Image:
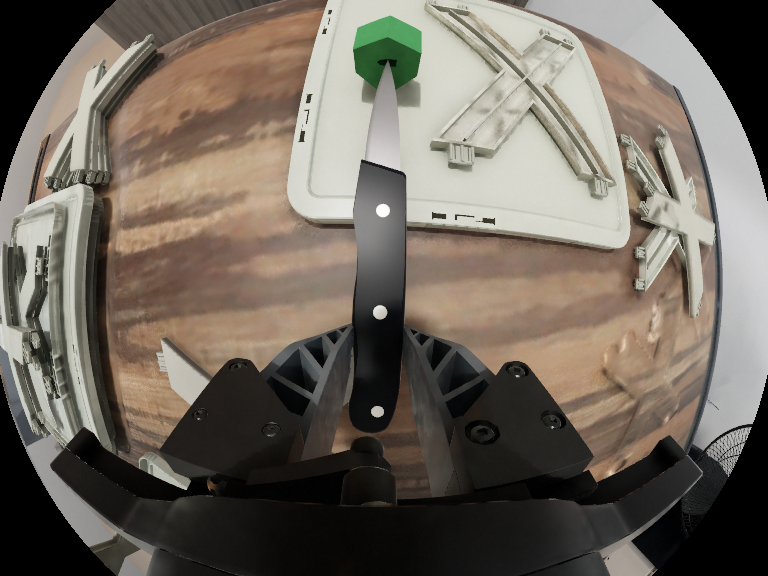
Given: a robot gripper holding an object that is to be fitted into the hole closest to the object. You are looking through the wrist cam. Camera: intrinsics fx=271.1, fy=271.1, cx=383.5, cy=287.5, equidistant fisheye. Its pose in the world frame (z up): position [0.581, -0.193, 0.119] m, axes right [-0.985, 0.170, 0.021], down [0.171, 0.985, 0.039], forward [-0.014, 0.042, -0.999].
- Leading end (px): (387, 60)
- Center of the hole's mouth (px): (386, 62)
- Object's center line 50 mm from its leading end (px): (382, 132)
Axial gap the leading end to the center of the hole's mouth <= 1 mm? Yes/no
Yes
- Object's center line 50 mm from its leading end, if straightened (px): (380, 132)
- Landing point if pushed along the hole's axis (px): (387, 59)
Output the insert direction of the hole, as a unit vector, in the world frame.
[-0.24, -0.97, 0.00]
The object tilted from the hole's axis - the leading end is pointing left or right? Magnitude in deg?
Left, 1°
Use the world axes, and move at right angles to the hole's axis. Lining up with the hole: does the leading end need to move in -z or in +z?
-z
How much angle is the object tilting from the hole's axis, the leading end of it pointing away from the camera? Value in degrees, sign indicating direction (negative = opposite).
0
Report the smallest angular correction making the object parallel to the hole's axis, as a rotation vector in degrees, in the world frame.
[0, 0, -1]
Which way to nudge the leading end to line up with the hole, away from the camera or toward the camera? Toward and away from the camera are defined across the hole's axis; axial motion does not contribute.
Away
